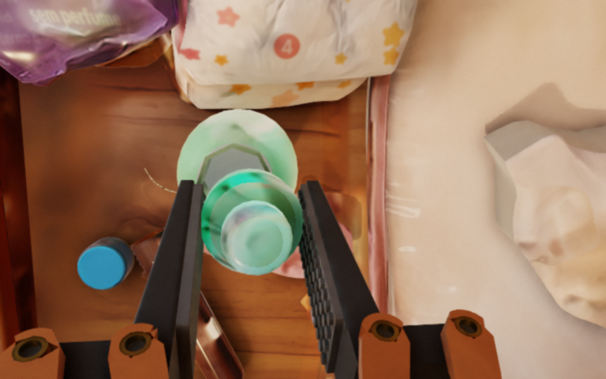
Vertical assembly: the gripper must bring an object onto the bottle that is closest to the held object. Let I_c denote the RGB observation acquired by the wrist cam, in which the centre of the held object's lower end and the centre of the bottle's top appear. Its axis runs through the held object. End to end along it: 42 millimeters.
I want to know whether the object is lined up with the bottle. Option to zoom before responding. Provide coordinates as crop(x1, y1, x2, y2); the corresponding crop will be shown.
crop(160, 80, 370, 290)
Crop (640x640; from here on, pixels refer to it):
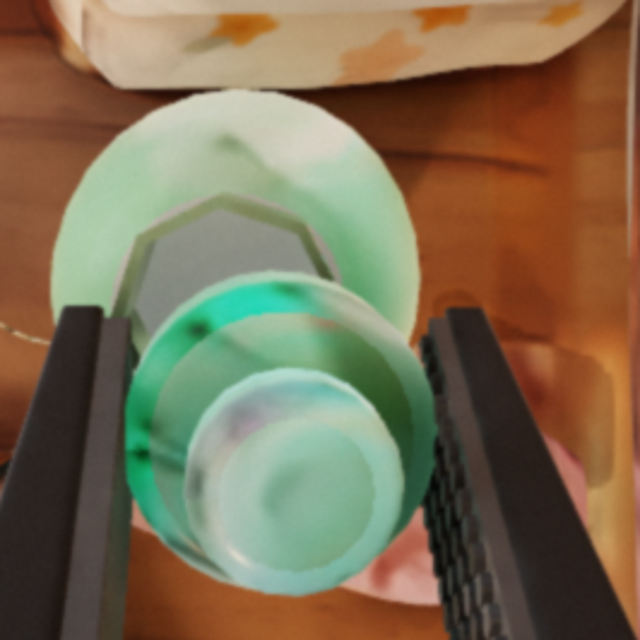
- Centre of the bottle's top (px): [227, 312]
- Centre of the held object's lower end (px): [276, 413]
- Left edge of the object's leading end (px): [129, 417]
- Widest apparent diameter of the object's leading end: 288 px
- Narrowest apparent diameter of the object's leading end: 279 px
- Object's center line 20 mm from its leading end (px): [284, 446]
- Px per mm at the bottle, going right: 8.4
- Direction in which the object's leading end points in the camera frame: [-0.16, -0.12, 0.98]
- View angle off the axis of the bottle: 7°
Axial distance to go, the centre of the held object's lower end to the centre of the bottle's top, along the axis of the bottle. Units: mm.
Unclear when looking along the axis: roughly 1 to 19 mm. A side view would help.
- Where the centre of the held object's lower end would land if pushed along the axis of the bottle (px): [276, 403]
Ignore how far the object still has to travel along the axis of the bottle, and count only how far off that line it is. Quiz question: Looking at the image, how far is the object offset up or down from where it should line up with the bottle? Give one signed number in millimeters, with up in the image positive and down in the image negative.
-11.2 mm
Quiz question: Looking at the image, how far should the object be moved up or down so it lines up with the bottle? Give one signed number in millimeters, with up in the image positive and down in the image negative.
+11.2 mm
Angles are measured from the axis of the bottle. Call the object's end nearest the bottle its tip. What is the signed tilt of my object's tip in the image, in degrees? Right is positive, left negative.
-3°
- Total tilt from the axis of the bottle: 3°
